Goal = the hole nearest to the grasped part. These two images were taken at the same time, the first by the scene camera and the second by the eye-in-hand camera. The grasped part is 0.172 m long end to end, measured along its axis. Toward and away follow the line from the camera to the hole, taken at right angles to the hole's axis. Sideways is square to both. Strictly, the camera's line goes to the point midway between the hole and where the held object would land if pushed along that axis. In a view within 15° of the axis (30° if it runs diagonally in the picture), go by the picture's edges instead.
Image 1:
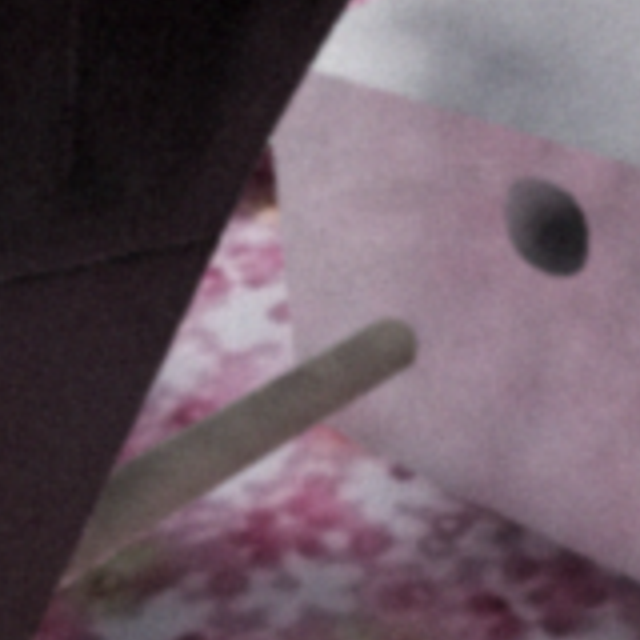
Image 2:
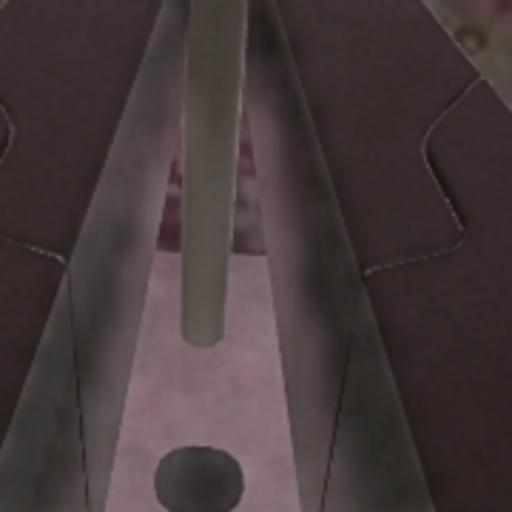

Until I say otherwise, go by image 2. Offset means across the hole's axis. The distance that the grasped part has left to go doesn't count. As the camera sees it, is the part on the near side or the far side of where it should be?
the far side
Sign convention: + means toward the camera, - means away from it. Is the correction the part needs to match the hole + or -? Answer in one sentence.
The correction is +.
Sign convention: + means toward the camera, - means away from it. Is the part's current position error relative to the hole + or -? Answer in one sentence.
The error is -.
